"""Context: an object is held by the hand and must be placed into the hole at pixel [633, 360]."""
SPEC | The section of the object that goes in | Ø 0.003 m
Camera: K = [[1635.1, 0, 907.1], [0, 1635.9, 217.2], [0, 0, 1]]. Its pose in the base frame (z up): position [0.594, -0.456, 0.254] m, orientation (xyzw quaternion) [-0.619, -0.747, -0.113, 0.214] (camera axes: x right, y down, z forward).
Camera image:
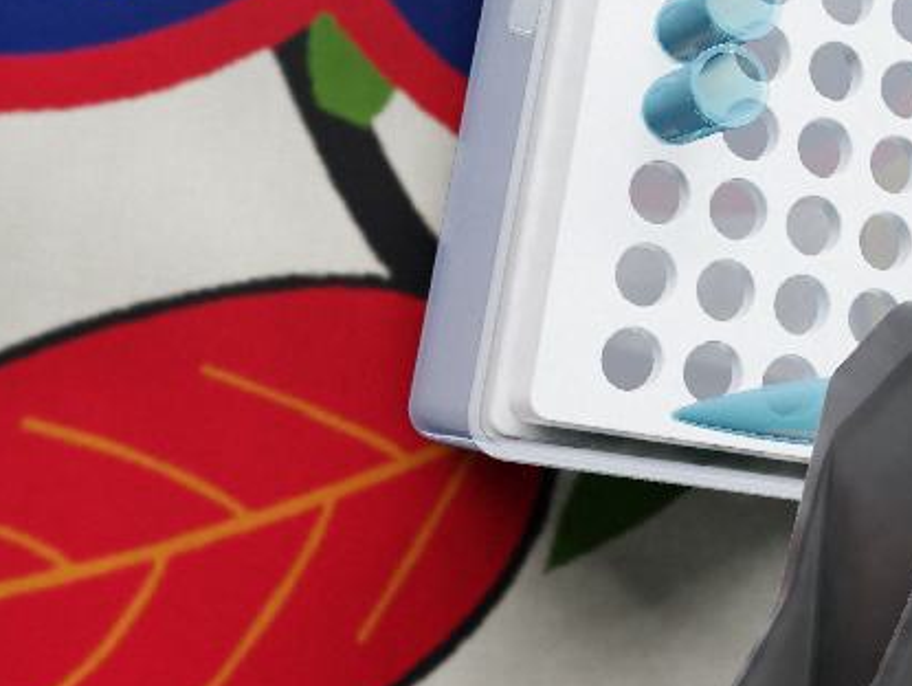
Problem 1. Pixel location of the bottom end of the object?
(676, 414)
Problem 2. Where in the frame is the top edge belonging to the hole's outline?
(633, 327)
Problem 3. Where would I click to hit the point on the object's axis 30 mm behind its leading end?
(774, 413)
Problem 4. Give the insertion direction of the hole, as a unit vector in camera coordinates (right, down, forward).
[-0.46, 0.10, 0.88]
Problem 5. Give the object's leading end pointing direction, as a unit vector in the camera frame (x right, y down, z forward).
[-0.47, 0.11, 0.88]
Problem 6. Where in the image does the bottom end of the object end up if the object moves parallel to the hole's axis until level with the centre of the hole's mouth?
(666, 414)
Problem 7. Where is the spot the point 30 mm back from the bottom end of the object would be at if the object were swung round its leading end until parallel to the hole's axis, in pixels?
(772, 418)
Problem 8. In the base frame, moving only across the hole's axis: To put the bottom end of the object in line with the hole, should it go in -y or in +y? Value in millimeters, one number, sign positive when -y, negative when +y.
5.4
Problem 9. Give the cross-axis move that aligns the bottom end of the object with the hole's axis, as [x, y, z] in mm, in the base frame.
[-5.8, -5.4, 0.0]
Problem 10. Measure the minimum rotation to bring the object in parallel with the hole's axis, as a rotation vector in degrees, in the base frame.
[0, 1, 0]
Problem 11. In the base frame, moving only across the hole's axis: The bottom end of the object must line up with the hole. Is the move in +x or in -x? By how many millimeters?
-x, 5.8 mm
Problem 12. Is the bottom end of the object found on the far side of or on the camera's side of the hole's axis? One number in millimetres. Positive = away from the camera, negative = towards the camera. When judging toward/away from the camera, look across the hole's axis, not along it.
4.3
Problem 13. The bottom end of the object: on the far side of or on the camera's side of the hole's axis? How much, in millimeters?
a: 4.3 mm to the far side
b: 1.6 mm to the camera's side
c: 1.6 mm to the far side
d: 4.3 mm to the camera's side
a
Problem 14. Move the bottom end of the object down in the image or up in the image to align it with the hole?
up
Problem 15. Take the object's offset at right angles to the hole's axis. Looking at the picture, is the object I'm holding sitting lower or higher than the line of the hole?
lower
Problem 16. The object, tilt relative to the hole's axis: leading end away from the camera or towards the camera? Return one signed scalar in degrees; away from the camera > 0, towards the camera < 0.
-1
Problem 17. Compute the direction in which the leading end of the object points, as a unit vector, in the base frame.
[0.02, -0.01, -1.00]
